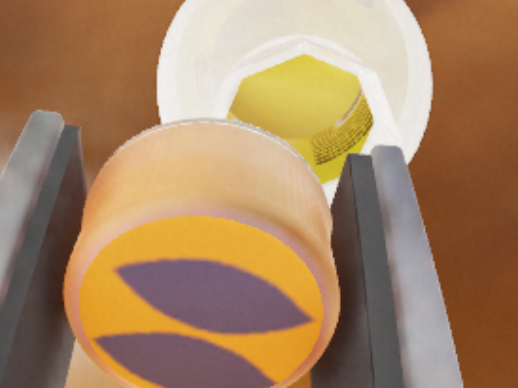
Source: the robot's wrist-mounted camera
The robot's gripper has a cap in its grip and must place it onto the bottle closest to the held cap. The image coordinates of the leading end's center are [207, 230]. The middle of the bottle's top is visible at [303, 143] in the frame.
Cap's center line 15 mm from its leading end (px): [201, 294]
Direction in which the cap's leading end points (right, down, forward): [0.04, -0.24, 0.97]
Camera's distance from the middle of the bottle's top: 8.6 cm

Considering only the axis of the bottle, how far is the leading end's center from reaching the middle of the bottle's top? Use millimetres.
Can't tell exactly from nearly end-on: roughly 2 to 13 mm. A side view would help.
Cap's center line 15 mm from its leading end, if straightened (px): [191, 277]
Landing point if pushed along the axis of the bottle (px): [212, 216]
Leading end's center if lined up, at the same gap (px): [305, 154]

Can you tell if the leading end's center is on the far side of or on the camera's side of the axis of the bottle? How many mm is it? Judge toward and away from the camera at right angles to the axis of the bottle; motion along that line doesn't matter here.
Far side, 12.7 mm

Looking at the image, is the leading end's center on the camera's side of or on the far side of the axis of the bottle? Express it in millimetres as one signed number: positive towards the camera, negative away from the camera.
-12.7

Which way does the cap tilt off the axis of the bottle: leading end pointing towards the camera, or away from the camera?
Towards

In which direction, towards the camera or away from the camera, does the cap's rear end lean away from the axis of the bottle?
Away

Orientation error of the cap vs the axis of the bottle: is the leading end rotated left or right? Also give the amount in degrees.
Left, 5 degrees

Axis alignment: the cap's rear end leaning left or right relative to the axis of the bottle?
Right
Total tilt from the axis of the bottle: 10 degrees
